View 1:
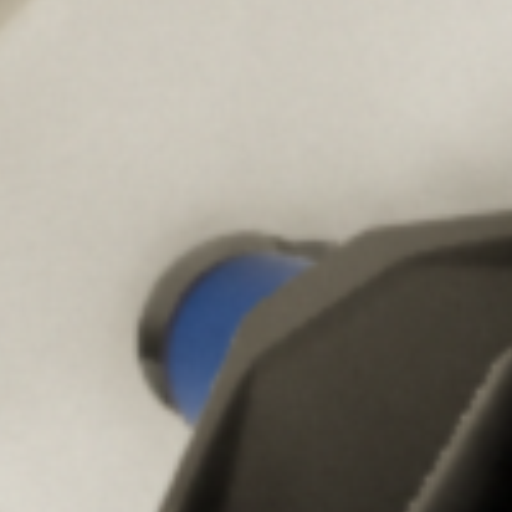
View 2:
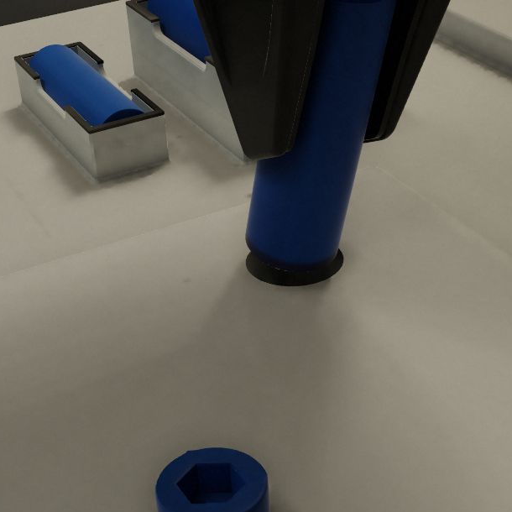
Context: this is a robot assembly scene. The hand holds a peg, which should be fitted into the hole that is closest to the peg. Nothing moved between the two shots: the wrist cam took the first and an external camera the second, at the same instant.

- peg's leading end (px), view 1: [252, 349]
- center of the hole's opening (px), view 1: [237, 330]
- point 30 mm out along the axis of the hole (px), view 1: [380, 491]
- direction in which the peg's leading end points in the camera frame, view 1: [-0.47, -0.02, 0.88]
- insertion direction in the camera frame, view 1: [-0.39, -0.26, 0.88]
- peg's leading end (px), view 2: [291, 243]
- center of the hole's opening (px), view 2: [294, 259]
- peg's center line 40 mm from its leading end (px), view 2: [333, 35]
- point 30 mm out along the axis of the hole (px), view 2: [287, 97]
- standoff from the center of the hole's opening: 0.0032 m
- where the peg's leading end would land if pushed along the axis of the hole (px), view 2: [291, 259]
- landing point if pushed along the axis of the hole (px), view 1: [239, 335]

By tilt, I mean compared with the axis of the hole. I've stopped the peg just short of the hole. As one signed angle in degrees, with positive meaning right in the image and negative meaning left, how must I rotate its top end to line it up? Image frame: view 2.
-11°

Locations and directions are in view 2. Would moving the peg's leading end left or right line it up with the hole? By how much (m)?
right, 0.0004 m

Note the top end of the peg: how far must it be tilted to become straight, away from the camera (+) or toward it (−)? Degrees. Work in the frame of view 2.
9°

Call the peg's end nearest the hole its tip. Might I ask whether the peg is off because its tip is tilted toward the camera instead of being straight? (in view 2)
No

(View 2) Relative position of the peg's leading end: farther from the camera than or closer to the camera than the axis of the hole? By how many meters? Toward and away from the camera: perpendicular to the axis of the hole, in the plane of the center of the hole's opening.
0.0000 m

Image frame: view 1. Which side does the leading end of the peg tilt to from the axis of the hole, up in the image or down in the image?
down

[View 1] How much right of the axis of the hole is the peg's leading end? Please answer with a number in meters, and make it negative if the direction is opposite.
+0.0001
